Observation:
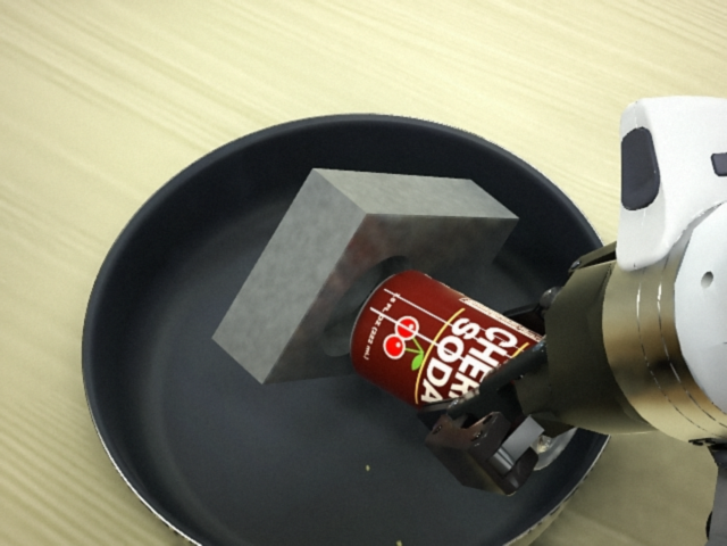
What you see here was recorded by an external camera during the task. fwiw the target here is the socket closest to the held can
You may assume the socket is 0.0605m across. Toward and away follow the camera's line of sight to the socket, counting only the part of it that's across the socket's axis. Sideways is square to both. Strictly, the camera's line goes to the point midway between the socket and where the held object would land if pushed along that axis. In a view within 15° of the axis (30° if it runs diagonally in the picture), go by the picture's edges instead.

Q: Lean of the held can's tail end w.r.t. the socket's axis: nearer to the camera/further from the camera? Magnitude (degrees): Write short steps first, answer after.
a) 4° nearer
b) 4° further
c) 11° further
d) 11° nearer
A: If it were straight, the held can would be seen about 67° from end-on
It's seen about 63° from end-on
Its tail end leans 67 - 63 = 4° nearer to the camera, so its leading end points further from the camera
Answer: a

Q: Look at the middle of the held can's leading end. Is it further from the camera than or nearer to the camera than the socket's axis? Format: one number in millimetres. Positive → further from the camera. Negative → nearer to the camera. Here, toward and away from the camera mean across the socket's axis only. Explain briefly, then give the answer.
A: Leading end at [382, 319], socket at [367, 306]
Gap along the axis ≈ 9.2 mm
Pushed straight in, it lands at [368, 308]
Its miss has a component of 2.1 px further from the camera
Scale that way ≈ 0.83 px/mm
Offset = 2.1 / 0.83 = 2.5 mm
Answer: 2.5

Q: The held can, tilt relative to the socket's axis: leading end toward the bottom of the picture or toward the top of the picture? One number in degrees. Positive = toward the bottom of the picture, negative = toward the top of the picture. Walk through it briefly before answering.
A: Leading end at [382, 319]
50 mm back along its center line: [465, 366]
If it were straight, that would be at [456, 384]
The difference has a component of 19.5 px toward the top of the picture
At about 2.14 px/mm, that's 19.5 / 2.14 = 9.1 mm
Its tail end leans asin(9.1 / 50) = 10° that way, so its leading end points toward the bottom of the picture
Answer: 10

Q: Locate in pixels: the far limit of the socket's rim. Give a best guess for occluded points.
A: [386, 322]

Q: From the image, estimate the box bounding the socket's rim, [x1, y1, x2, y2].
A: [321, 255, 412, 356]

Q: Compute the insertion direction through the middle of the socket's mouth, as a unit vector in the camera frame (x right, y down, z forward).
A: [-0.69, -0.59, 0.41]

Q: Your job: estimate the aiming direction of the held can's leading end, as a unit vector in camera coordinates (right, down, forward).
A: [-0.77, -0.42, 0.48]

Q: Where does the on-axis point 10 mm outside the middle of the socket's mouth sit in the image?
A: [382, 318]

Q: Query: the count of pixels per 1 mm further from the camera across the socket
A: 0.8

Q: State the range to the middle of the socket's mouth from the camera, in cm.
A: 86.6 cm

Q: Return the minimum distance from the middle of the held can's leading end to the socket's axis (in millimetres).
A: 2.6
